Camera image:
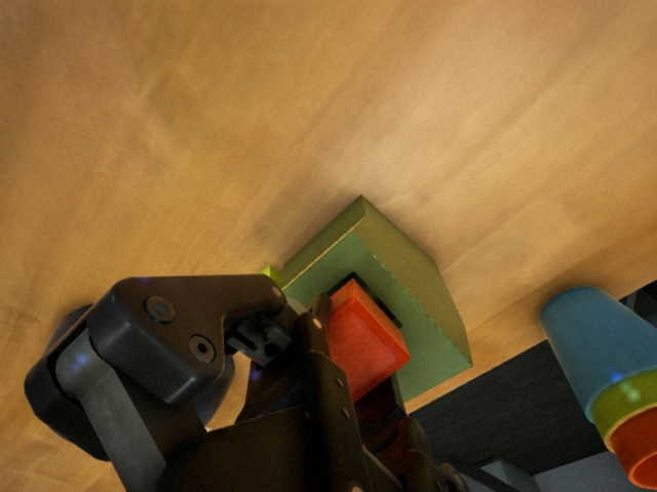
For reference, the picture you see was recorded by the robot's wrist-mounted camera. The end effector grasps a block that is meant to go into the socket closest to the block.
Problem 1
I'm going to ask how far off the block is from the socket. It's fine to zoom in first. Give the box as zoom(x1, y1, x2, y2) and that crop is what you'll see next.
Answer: zoom(240, 230, 420, 410)
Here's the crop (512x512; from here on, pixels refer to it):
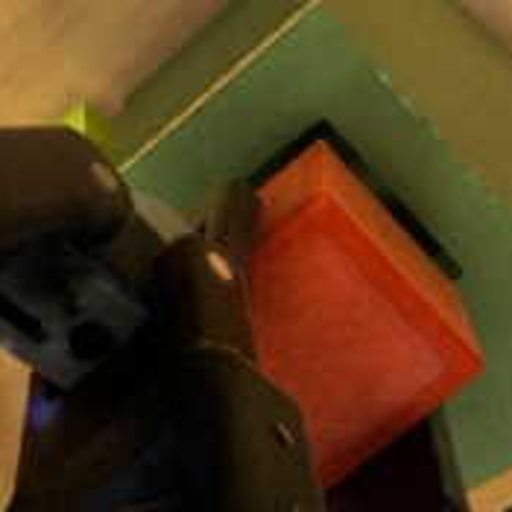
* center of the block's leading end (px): x=308, y=278
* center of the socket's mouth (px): x=317, y=252
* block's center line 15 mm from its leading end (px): x=310, y=315
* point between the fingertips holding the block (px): x=289, y=312
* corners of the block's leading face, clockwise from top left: x=161, y=269, x=320, y=136, x=456, y=286, x=297, y=412
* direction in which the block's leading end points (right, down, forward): [0.04, -0.16, 0.99]
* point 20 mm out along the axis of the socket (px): x=291, y=308
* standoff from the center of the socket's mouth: 9.7 mm
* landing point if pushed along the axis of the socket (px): x=319, y=252
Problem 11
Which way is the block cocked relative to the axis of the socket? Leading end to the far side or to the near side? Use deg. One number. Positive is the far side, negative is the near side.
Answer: 12
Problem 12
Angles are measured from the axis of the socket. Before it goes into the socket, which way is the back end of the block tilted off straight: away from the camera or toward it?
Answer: The back end is tilted 12° toward the camera.
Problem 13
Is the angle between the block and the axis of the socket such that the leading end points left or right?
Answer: left
